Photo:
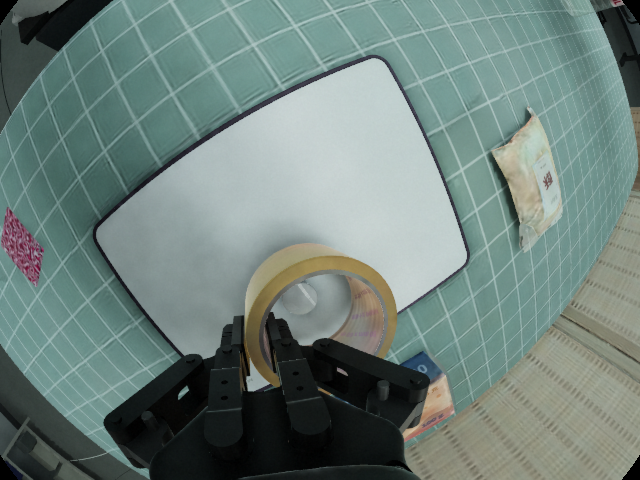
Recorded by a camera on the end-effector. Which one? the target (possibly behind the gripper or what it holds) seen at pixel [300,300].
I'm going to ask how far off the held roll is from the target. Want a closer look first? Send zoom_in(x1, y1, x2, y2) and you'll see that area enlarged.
zoom_in(230, 200, 410, 380)
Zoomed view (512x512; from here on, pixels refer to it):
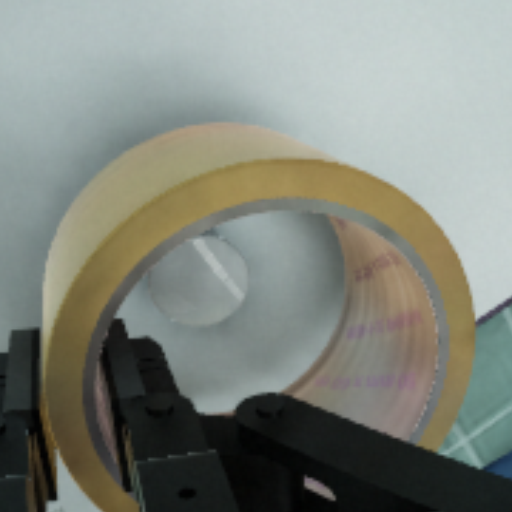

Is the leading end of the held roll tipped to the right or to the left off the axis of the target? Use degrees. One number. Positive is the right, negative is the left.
-6

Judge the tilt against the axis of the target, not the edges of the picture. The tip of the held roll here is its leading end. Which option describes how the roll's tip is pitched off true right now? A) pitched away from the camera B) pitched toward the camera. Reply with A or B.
A

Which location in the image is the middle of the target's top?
[200, 286]

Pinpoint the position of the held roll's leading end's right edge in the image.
[375, 242]

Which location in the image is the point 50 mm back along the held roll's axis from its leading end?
[269, 371]

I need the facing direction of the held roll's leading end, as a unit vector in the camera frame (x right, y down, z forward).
[-0.26, -0.11, 0.96]

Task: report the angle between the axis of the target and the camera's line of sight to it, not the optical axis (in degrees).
27°

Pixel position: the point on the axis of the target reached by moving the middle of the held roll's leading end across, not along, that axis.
[204, 299]

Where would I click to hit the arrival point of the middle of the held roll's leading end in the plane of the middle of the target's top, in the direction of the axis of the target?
[214, 281]

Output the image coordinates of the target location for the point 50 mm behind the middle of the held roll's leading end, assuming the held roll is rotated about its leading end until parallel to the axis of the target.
[249, 397]

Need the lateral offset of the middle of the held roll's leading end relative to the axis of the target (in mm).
4.2 mm
